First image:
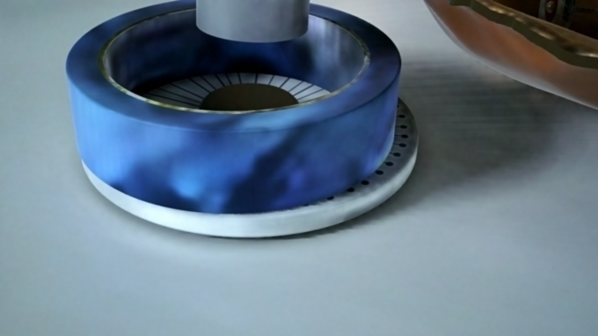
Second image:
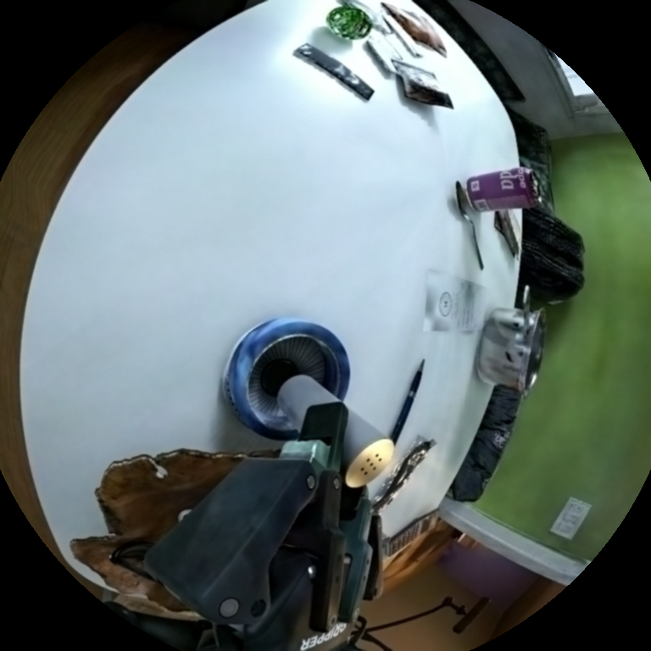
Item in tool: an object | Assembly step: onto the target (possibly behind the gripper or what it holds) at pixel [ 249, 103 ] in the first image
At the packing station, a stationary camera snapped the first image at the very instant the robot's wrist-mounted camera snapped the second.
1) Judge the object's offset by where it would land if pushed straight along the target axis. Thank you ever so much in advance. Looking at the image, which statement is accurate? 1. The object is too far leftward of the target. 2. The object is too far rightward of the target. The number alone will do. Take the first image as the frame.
2
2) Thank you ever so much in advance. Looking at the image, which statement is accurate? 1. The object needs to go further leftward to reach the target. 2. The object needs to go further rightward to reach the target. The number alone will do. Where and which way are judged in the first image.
1
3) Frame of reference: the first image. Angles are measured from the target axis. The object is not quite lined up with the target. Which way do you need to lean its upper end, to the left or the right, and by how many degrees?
To the left, 2.6°
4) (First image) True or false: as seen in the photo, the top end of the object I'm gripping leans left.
False
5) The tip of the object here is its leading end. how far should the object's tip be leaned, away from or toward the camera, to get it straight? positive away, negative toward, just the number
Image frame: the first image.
+4.7°
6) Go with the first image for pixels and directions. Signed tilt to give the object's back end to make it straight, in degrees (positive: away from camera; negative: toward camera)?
-4.7°
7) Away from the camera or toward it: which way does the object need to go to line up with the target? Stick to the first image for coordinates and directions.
toward
